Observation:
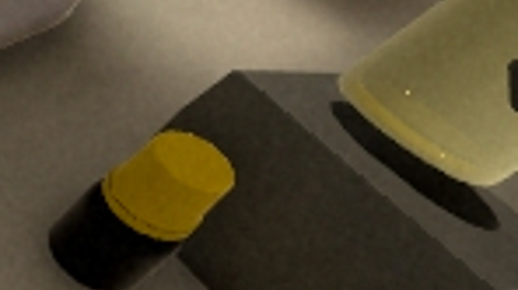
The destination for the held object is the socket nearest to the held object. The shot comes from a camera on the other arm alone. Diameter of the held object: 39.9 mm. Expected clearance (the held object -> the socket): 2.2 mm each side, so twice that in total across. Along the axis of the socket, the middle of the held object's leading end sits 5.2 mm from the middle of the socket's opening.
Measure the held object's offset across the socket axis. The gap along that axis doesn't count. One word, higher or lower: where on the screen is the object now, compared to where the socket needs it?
higher
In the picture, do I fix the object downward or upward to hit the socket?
Fix it downward in the picture.
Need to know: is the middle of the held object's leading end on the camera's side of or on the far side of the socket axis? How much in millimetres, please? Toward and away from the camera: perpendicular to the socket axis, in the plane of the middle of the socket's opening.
Hard to tell from this view: probably between 1.0 mm to the camera's side and 15.0 mm to the far side. A closer look or another angle would help.
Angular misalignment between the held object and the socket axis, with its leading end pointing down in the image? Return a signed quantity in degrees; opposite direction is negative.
+1
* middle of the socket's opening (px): [411, 162]
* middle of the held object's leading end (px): [407, 131]
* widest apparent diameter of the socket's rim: 211 px
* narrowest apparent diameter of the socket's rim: 40 px
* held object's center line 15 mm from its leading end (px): [459, 97]
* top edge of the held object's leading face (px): [336, 79]
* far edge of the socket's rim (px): [428, 150]
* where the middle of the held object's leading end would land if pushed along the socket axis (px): [390, 142]
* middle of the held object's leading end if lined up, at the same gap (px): [429, 150]
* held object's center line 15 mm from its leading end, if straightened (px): [460, 98]
